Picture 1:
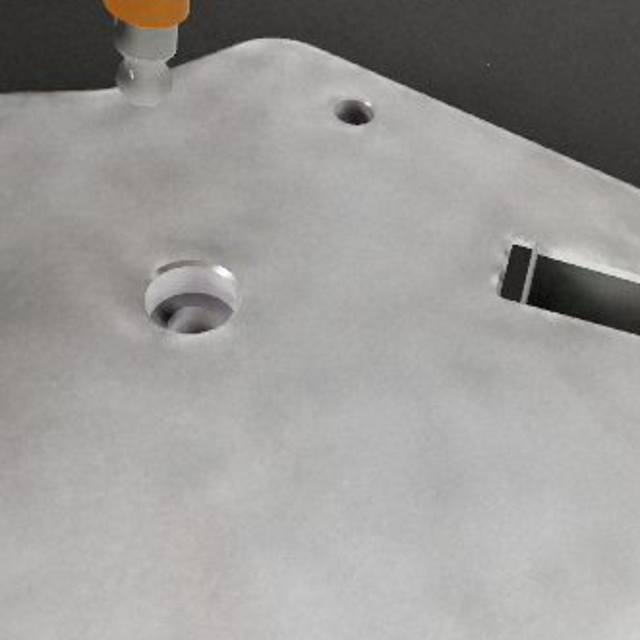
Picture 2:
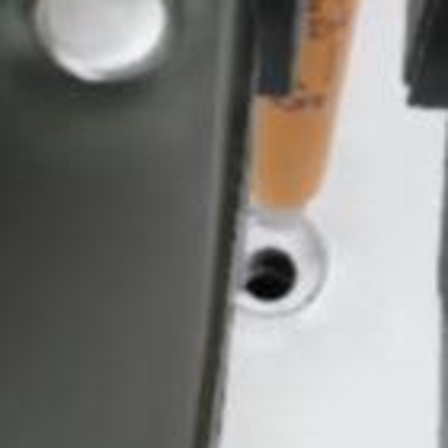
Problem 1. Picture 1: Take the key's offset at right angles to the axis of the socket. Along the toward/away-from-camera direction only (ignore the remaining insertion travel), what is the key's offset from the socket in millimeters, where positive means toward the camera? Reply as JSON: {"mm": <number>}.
{"mm": 3}
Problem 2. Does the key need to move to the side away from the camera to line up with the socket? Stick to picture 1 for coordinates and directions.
Yes
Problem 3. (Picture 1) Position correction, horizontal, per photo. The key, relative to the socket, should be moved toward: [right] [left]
Right
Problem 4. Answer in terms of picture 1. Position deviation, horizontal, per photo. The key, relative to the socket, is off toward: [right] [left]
Left
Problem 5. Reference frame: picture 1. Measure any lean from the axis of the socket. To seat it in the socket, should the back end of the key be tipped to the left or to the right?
left
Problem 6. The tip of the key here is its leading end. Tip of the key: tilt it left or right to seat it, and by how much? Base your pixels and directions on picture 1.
Right by 5°
